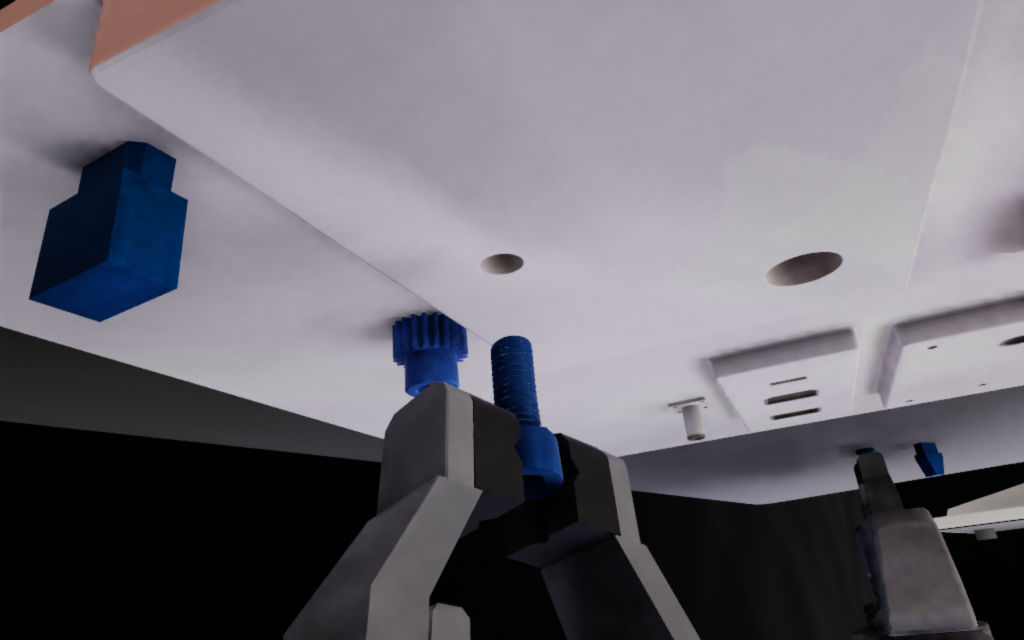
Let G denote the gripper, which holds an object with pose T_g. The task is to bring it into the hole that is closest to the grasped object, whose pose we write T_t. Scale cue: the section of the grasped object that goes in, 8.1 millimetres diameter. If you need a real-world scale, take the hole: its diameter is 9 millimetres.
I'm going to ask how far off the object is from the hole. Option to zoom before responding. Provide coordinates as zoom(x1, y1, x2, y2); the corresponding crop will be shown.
zoom(300, 140, 710, 550)
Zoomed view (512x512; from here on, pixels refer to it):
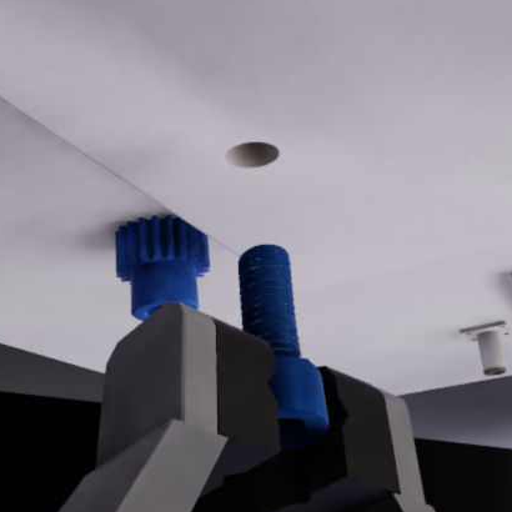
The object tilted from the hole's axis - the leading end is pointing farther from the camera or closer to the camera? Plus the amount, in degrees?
farther, 16°
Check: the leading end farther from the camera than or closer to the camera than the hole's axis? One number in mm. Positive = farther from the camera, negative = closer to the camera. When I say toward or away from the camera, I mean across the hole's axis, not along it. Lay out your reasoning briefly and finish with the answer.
Leading end at (263, 260), hole at (251, 156)
Gap along the axis ≈ 21.2 mm
Pushed straight in, it lands at (251, 136)
Its miss has a component of 19.2 px closer to the camera
Scale that way ≈ 2.88 px/mm
Offset = 19.2 / 2.88 = 6.7 mm
Final answer: -6.7
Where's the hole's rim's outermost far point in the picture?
(252, 168)
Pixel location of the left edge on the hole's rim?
(224, 158)
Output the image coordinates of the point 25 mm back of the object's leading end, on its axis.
(278, 410)
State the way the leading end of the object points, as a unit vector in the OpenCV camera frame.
[-0.08, -0.77, 0.63]
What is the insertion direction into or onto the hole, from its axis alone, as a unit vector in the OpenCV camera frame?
[-0.10, -0.92, 0.39]
